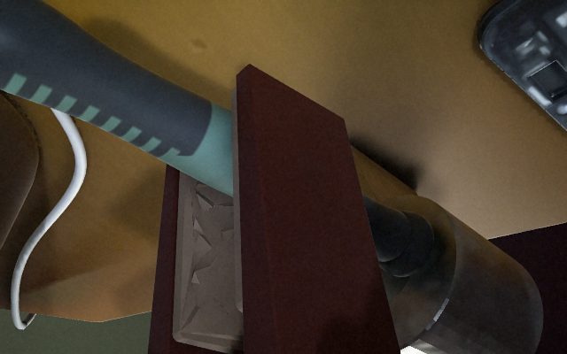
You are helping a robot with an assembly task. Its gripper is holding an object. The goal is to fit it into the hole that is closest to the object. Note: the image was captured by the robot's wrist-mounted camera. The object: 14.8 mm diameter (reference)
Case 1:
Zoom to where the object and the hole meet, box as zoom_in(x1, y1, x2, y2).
zoom_in(310, 170, 490, 350)
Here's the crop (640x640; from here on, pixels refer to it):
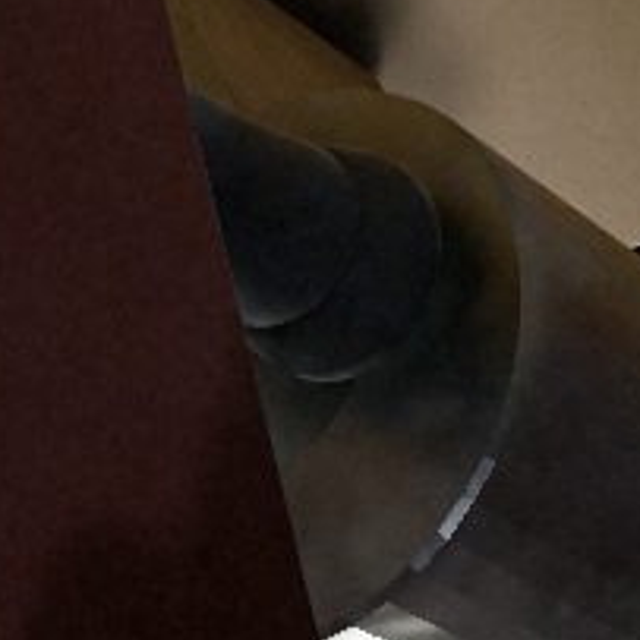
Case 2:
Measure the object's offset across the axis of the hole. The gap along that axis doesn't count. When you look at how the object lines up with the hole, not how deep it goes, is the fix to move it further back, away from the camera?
Yes
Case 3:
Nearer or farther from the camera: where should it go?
farther
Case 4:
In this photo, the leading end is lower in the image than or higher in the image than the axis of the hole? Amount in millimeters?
Higher, 7.6 mm
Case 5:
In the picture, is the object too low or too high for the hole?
It's too high in the picture.
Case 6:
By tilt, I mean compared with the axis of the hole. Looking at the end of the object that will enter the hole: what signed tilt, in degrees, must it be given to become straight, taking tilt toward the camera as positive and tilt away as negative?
4°
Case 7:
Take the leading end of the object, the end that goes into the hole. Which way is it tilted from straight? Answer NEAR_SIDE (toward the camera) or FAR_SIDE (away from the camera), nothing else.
FAR_SIDE
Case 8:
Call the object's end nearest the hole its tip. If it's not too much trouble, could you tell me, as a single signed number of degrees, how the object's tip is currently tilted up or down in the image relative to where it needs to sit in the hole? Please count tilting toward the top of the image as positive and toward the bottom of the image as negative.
+3°
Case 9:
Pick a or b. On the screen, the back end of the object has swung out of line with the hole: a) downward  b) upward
a
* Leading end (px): (361, 278)
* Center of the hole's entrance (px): (262, 355)
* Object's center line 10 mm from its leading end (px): (261, 226)
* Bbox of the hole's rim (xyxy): [168, 239, 364, 476]
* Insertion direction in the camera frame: [0.74, 0.46, 0.49]
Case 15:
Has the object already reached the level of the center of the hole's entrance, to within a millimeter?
Yes
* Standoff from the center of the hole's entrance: 0.0 mm
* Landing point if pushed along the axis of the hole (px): (361, 278)
